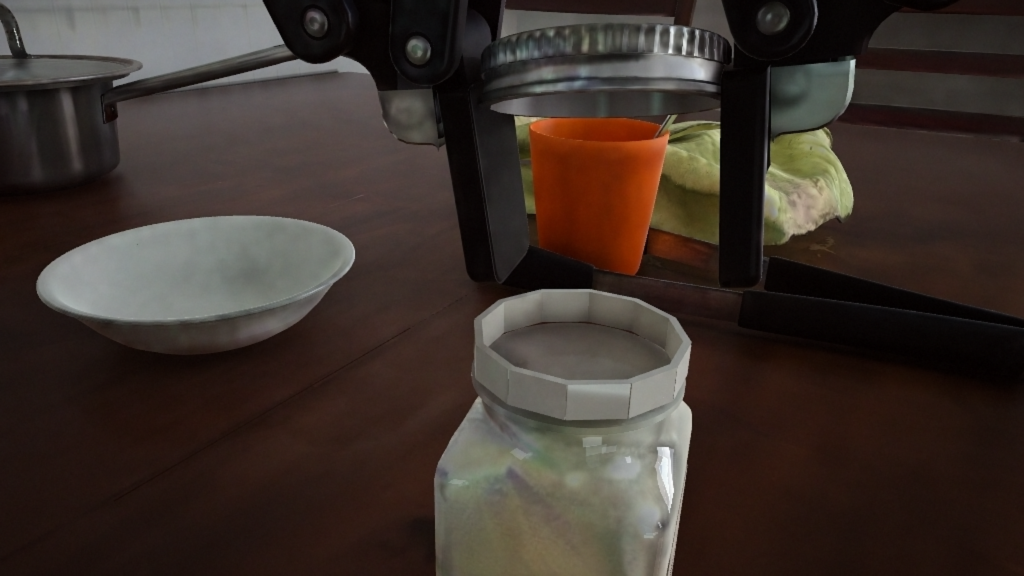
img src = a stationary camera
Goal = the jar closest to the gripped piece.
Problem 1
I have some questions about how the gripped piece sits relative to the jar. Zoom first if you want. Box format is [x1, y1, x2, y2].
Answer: [330, 0, 860, 530]
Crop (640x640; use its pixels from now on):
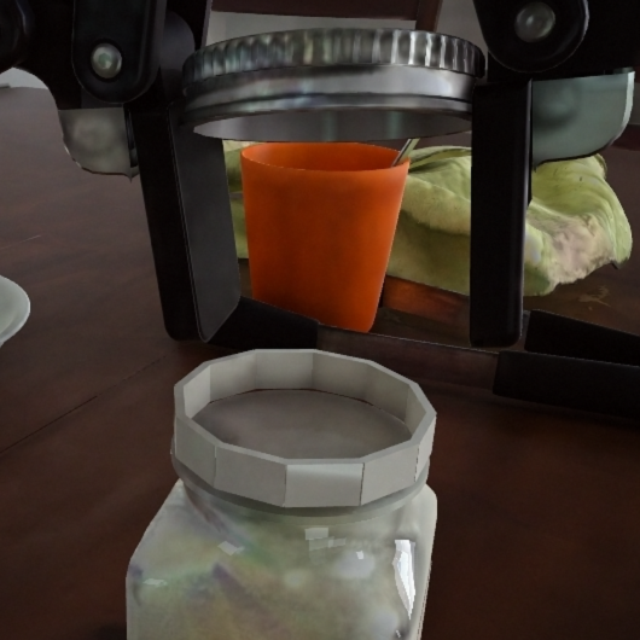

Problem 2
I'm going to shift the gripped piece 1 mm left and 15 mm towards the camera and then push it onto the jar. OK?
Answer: No. Swing the gripped piece's top 3 deg right and 15 deg towards the camera, pivoting on its lower end. Then make that move, and slide it straight on.

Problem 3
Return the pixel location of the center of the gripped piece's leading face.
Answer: (329, 130)

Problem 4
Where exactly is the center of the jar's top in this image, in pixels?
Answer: (302, 398)

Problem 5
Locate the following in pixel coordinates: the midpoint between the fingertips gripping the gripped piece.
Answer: (344, 335)

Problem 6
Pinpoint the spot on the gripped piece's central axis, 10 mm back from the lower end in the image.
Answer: (330, 59)

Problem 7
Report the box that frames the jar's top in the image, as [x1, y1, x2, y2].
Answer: [173, 348, 434, 464]

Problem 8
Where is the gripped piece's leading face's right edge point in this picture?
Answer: (486, 128)

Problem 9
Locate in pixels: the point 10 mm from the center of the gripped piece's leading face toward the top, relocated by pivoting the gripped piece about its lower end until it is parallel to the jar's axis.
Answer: (334, 58)

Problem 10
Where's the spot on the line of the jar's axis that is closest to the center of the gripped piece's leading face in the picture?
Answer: (318, 148)

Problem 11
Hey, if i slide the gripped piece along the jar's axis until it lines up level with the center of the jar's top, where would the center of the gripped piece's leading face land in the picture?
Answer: (314, 359)
